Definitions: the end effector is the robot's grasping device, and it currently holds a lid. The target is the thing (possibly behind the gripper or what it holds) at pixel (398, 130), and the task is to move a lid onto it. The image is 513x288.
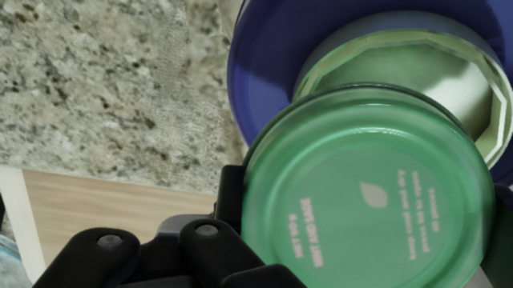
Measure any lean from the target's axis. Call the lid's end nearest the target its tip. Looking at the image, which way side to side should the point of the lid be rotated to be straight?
Right
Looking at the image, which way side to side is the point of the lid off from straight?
Left
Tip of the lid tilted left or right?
Left
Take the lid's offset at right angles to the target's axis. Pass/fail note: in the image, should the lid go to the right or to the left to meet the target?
To the right
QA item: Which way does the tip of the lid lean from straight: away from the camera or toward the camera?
The tip leans 18° away from the camera.
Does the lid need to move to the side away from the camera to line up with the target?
No
